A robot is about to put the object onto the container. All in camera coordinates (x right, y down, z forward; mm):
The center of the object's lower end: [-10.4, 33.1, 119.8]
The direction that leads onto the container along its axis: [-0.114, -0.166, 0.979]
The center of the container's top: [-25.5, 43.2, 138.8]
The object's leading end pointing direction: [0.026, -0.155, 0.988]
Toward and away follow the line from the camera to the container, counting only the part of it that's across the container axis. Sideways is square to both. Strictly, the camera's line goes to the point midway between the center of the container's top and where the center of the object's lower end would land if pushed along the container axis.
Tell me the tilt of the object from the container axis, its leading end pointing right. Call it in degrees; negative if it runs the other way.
8
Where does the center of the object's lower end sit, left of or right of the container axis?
Right
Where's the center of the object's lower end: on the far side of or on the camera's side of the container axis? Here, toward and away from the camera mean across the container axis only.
Camera's side
